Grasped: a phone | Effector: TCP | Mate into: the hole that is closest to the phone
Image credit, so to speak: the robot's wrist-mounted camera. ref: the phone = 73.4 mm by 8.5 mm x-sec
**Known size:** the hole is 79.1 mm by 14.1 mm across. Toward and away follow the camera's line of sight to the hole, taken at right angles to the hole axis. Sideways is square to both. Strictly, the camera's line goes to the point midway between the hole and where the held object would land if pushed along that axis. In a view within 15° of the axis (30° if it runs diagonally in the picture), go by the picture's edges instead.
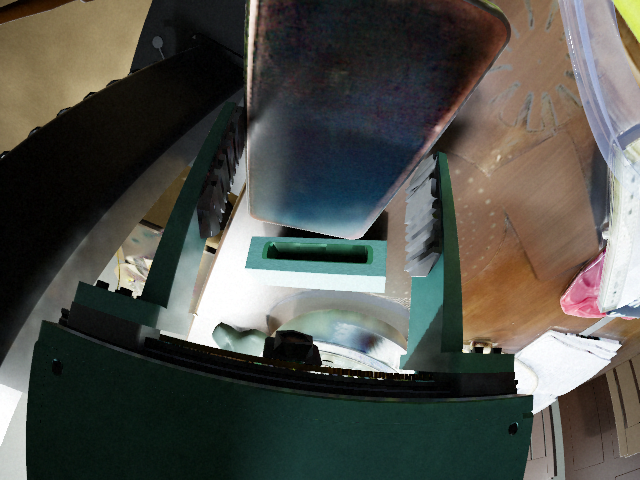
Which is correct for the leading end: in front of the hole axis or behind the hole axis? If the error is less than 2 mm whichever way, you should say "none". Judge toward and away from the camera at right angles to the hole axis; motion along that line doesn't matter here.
none
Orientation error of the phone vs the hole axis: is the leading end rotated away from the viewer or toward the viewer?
Away
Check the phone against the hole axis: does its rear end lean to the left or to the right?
Right
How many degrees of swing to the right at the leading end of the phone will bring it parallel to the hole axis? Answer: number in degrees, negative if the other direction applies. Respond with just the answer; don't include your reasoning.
17
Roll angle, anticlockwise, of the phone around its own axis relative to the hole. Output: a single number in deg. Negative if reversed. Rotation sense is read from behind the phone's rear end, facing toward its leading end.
-1
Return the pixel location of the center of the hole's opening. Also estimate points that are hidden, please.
(315, 252)
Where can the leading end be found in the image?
(304, 225)
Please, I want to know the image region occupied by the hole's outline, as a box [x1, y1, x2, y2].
[266, 242, 368, 263]
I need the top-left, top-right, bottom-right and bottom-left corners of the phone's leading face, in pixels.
(255, 209), (354, 230), (353, 240), (252, 220)
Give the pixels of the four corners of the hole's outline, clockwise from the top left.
(269, 242), (368, 246), (367, 263), (266, 258)
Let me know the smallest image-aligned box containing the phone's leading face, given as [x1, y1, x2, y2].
[252, 209, 354, 240]
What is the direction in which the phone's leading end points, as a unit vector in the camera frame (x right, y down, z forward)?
[-0.18, 0.37, 0.91]
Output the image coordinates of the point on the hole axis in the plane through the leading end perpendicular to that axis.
(303, 224)
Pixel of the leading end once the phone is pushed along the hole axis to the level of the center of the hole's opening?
(316, 252)
